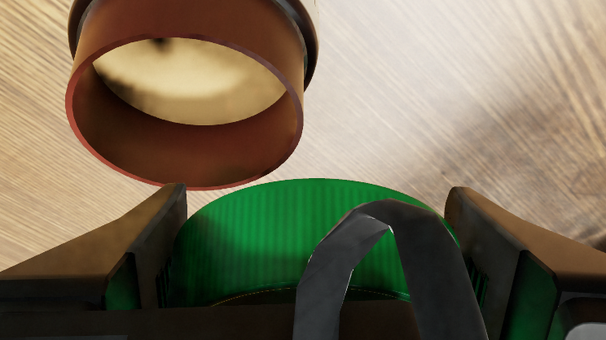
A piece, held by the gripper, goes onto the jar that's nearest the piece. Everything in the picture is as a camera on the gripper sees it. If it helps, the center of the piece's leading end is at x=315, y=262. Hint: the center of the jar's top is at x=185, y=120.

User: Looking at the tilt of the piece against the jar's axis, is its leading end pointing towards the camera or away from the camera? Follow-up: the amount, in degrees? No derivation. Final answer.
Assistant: Towards, 1°

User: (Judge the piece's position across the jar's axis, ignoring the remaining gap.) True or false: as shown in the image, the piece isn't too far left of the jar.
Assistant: True

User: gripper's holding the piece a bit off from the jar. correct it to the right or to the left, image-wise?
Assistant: to the left

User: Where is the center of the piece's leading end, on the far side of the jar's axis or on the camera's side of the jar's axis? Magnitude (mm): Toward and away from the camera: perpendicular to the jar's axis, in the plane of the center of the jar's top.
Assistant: Far side, 10 mm

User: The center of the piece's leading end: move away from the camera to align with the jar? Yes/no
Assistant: No
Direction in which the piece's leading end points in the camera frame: [0.00, -0.80, 0.60]
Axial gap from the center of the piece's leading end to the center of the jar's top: 33 mm
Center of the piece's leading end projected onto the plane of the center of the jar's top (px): x=314, y=154
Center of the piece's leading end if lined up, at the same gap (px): x=172, y=231
